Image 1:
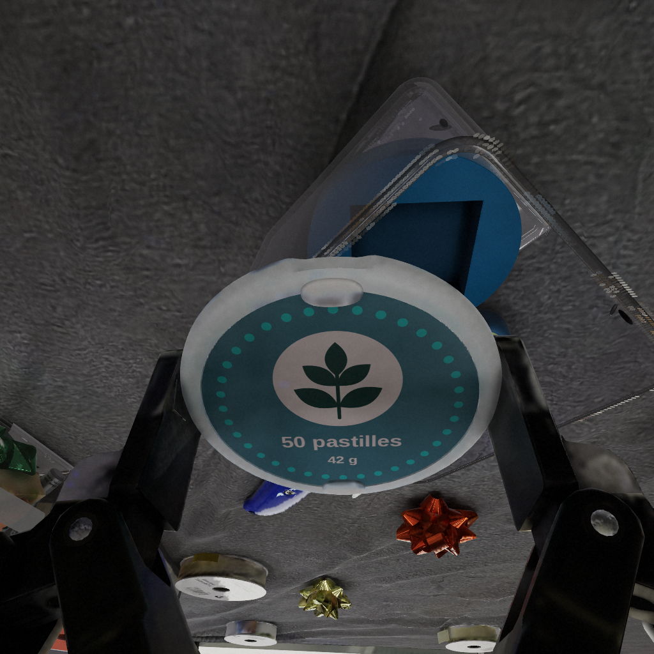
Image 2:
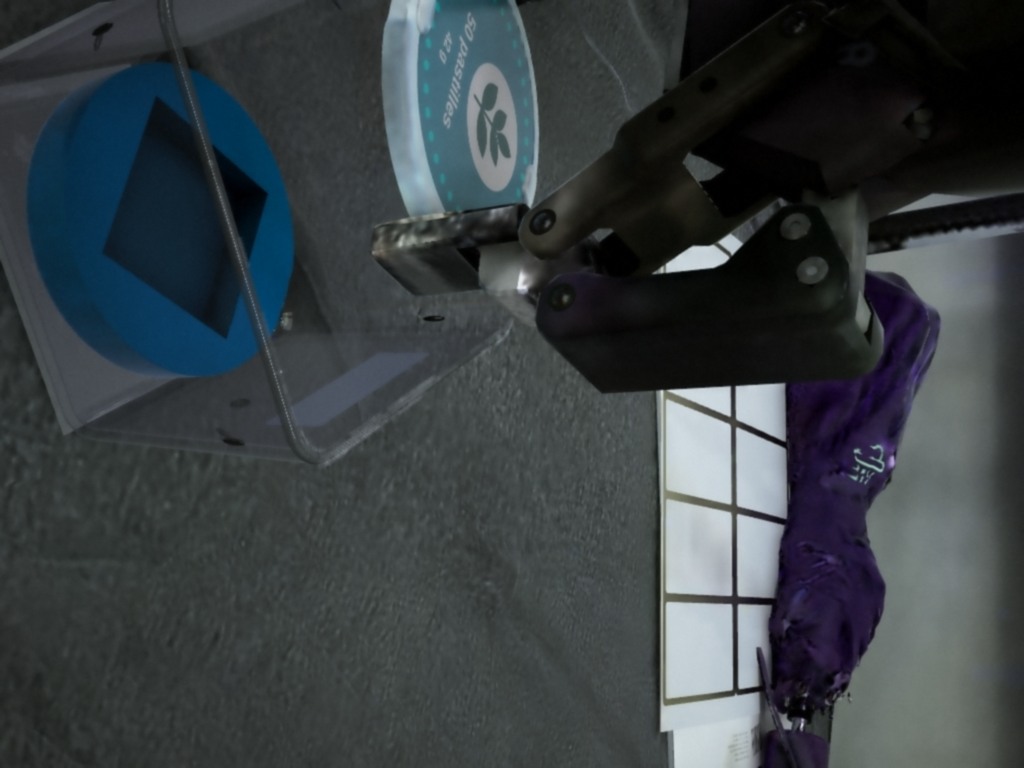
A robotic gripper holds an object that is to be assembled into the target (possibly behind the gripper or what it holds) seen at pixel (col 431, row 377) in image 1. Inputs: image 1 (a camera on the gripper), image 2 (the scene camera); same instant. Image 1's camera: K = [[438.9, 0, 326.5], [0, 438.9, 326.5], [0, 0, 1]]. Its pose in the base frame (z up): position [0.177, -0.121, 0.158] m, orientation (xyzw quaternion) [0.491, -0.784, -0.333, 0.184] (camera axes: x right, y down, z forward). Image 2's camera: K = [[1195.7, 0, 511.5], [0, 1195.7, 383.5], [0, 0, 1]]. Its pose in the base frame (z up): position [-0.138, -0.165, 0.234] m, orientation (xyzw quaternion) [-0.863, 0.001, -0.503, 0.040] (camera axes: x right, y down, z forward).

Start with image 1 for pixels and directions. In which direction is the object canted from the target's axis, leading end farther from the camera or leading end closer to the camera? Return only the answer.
farther
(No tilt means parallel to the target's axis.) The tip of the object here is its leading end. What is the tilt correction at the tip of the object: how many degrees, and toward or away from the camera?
8° toward the camera
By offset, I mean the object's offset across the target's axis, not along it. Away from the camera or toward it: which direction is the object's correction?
Away from the camera.
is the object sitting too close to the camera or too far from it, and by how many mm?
too close to the camera, 12 mm
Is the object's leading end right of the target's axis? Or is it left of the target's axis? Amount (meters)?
0.025 m left
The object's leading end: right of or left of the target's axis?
left
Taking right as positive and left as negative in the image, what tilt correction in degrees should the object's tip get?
2°
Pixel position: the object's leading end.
(339, 391)
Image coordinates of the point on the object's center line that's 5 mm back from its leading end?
(338, 406)
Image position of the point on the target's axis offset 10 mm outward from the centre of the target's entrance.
(435, 406)
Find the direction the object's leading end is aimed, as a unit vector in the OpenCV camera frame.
[0.03, -0.60, 0.80]
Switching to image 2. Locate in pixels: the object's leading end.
(460, 108)
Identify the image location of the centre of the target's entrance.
(373, 183)
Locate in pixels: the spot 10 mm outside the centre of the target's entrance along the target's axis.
(409, 176)
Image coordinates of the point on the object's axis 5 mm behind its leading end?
(480, 106)
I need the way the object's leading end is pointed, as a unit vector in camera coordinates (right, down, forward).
[-0.92, 0.00, 0.38]
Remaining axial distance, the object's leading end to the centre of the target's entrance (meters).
0.012 m
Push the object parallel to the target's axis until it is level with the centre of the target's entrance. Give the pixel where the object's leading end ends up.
(417, 118)
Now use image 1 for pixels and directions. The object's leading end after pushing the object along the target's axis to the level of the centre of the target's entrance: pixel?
(339, 355)
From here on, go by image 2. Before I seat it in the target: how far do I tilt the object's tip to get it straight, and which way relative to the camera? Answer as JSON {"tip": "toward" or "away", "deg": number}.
{"tip": "away", "deg": 5}
